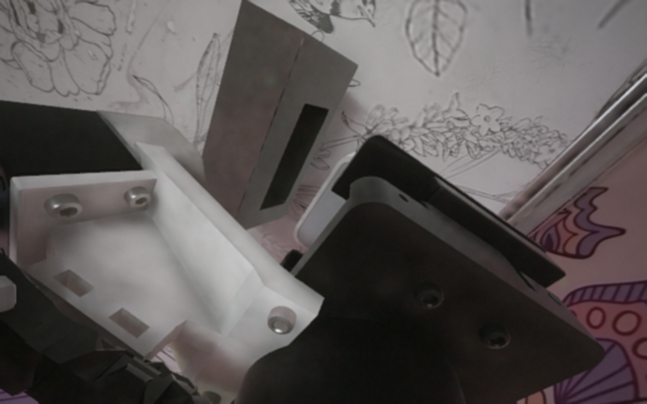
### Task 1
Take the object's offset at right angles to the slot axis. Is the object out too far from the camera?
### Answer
Yes
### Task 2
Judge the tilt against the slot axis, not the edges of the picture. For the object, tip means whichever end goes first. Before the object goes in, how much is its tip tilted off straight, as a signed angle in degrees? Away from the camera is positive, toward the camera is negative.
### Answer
-13°
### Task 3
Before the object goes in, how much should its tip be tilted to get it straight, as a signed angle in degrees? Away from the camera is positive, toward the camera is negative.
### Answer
+13°
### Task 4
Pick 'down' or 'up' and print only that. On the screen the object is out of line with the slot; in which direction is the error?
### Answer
down
